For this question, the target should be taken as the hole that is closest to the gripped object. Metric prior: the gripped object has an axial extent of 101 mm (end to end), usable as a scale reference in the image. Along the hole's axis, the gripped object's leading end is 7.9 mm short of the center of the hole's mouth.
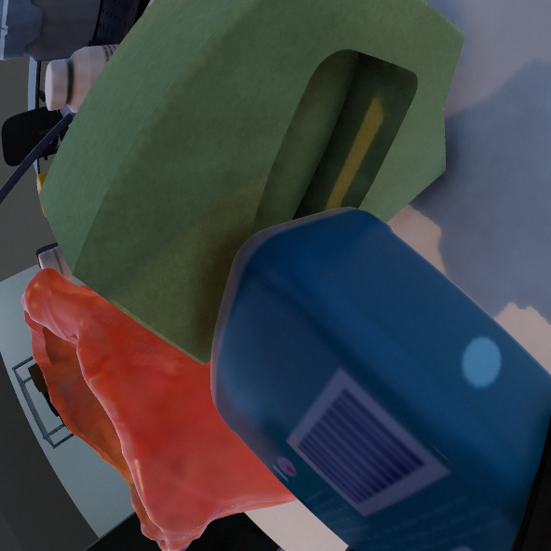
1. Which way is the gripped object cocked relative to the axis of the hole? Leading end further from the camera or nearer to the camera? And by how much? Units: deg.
1 deg further

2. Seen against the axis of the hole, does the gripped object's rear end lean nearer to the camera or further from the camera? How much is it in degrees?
1 deg nearer

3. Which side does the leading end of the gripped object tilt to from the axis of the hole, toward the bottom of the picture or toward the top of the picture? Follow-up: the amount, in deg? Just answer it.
1 deg up
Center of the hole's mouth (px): (325, 192)
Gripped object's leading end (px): (265, 310)
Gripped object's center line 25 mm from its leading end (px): (344, 389)
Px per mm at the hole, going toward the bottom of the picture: 4.3
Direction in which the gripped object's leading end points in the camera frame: [-0.71, -0.67, 0.20]
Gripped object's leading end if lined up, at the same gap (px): (350, 211)
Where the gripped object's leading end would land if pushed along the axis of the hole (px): (244, 288)
